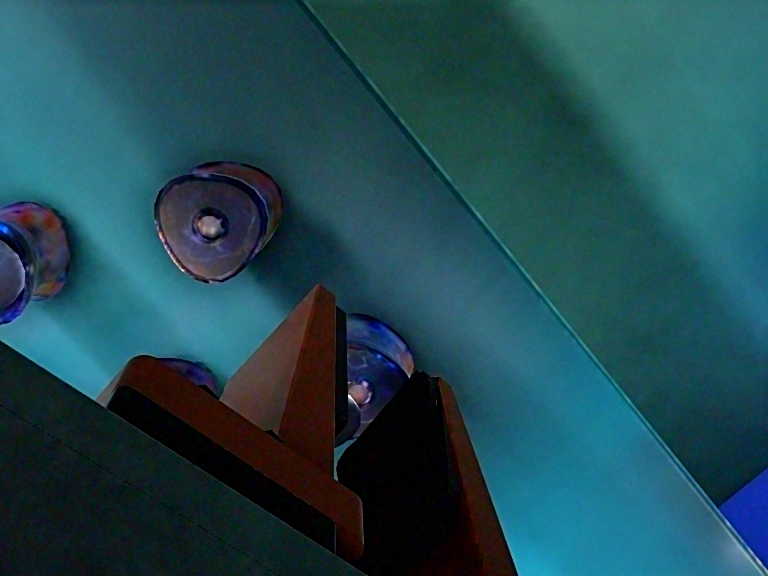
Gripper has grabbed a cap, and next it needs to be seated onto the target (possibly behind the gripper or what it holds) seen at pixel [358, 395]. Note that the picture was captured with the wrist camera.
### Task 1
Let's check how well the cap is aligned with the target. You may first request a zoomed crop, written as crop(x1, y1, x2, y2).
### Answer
crop(130, 206, 500, 576)
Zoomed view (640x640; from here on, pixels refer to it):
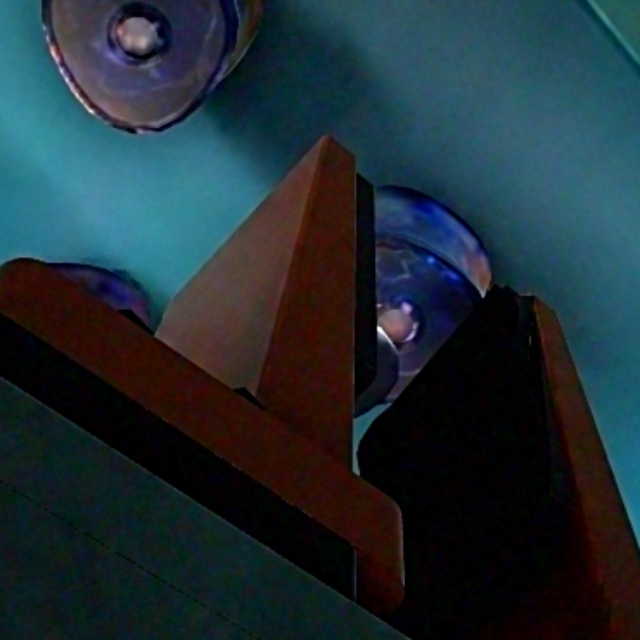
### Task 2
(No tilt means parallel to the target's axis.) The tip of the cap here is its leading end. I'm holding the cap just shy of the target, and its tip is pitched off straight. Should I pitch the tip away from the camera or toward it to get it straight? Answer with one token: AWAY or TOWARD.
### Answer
AWAY
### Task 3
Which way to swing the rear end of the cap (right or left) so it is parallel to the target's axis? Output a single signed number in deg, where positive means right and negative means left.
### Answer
3
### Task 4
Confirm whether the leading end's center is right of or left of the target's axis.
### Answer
left
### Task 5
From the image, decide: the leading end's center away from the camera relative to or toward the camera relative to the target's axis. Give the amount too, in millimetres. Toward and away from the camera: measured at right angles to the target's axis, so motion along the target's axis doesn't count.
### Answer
toward, 0.5 mm
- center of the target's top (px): [395, 327]
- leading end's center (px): [311, 359]
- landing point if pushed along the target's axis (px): [323, 310]
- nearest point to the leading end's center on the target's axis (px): [389, 377]
